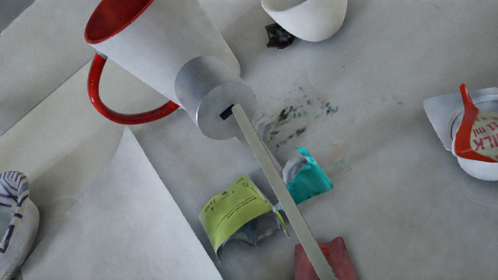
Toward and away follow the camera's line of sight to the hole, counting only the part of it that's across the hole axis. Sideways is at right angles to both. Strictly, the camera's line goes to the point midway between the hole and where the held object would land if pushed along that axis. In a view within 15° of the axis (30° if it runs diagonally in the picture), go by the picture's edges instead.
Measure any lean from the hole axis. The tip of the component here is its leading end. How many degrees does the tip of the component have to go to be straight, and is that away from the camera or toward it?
12°, away from the camera
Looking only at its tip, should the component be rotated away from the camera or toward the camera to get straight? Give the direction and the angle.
Away from the camera, 12°
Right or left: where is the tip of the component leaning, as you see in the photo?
right
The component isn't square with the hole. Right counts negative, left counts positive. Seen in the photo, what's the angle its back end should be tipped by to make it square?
-11°
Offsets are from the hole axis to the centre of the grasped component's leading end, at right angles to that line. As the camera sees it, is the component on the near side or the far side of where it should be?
the near side
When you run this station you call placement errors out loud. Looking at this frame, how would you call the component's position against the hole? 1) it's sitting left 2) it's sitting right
2
